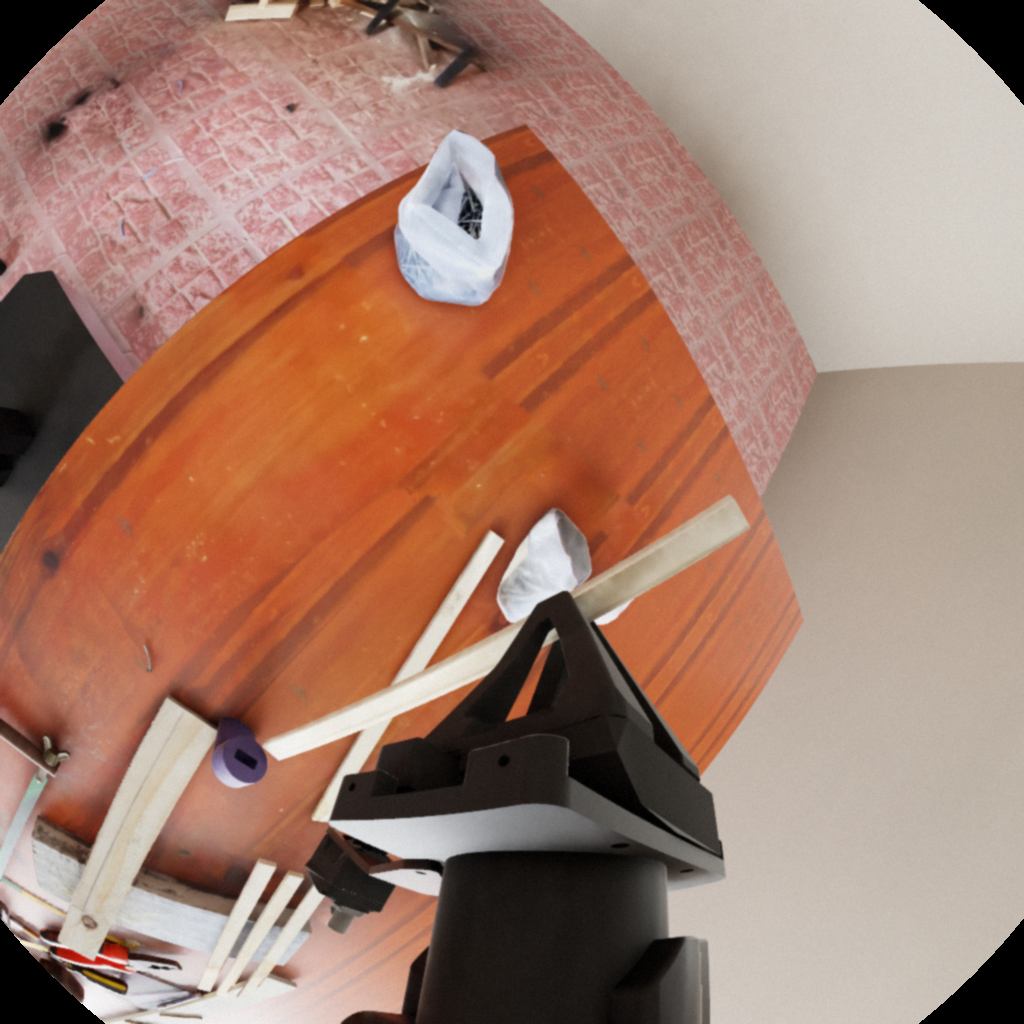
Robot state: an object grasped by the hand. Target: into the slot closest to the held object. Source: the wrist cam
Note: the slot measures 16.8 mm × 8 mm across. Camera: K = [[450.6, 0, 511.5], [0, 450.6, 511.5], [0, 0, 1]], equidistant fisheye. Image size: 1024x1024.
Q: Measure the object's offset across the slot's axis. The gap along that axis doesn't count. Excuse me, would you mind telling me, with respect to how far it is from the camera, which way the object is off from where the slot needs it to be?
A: Too far from the camera
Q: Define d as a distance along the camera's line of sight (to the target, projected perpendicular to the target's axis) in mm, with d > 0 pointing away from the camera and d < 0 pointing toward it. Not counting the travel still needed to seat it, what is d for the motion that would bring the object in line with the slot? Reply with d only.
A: -17
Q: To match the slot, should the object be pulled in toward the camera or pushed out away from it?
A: Pulled in
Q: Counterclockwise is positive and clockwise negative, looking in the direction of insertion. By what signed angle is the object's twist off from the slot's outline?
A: -9°
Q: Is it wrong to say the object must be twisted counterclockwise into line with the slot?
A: No
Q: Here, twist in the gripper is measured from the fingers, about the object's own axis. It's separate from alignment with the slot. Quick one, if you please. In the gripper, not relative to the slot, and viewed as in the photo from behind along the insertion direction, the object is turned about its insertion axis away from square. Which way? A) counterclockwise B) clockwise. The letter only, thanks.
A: B
